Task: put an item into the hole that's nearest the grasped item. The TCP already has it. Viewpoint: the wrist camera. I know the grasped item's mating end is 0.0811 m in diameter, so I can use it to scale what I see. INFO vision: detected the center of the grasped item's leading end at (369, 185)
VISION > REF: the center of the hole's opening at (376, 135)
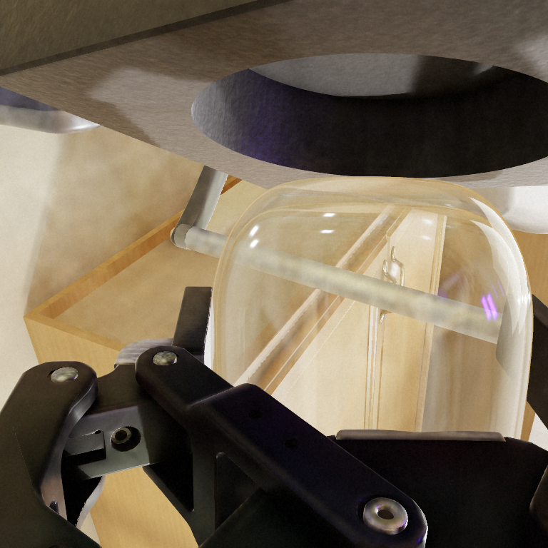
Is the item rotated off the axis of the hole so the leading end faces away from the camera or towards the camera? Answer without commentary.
towards

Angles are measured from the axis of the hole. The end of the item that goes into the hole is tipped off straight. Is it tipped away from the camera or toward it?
toward

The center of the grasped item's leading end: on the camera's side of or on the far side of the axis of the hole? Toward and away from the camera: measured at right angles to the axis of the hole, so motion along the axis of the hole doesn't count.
far side

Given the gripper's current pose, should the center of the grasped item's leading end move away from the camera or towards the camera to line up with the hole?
towards

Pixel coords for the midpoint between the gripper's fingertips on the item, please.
(353, 305)

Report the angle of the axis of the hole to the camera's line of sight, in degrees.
73

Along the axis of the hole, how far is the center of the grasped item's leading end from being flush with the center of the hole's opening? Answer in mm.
6.8 mm

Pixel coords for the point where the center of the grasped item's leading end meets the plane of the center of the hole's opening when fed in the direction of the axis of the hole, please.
(371, 161)
